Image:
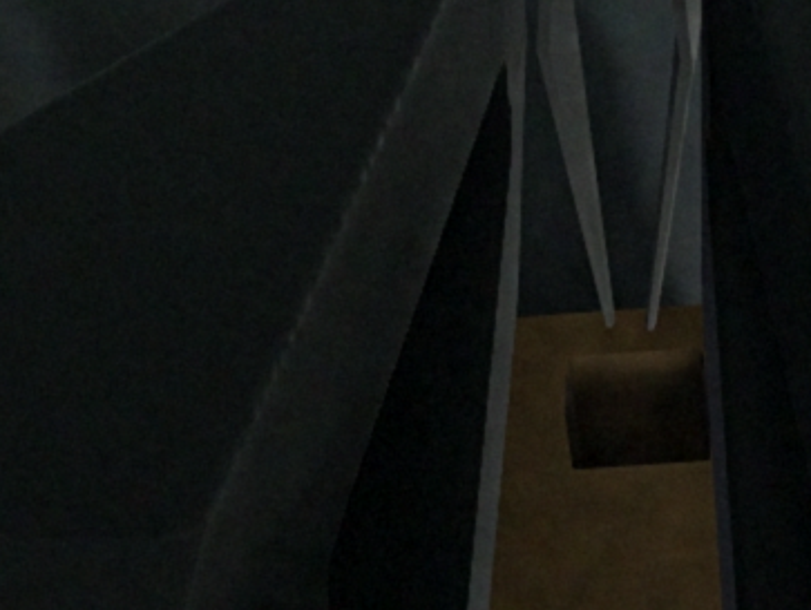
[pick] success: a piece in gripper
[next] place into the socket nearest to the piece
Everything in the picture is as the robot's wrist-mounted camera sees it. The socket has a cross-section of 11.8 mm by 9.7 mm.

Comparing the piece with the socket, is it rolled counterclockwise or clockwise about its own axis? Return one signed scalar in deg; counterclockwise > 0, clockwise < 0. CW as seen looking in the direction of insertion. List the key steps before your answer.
Across its leading end, its midline runs from (603, 320) to (656, 325)
Matched to the socket, that would run from (603, 324) to (656, 321)
So it's rolled about 9° clockwise
Answer: -9
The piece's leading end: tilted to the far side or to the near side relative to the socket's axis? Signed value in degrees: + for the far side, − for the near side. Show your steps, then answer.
Leading end at (630, 323)
30 mm back along its center line: (626, 149)
If it were straight, that would be at (613, 133)
The difference has a component of 17.1 px to the near side
At about 13.89 px/mm, that's 17.1 / 13.89 = 1.2 mm
Its tail end leans asin(1.2 / 30) = 2° that way, so its leading end points to the far side
Answer: 2
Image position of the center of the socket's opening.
(637, 407)
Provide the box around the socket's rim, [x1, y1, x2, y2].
[561, 347, 715, 470]
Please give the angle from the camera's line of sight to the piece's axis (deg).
21
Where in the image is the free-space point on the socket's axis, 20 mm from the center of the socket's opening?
(629, 305)
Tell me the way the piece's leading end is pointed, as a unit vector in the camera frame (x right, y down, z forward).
[0.06, 0.45, 0.89]
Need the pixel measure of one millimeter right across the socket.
12.5
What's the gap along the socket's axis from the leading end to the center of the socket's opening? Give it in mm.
17.0 mm
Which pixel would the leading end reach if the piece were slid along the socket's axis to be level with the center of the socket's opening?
(637, 408)
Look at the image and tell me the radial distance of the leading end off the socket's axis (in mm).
0.1
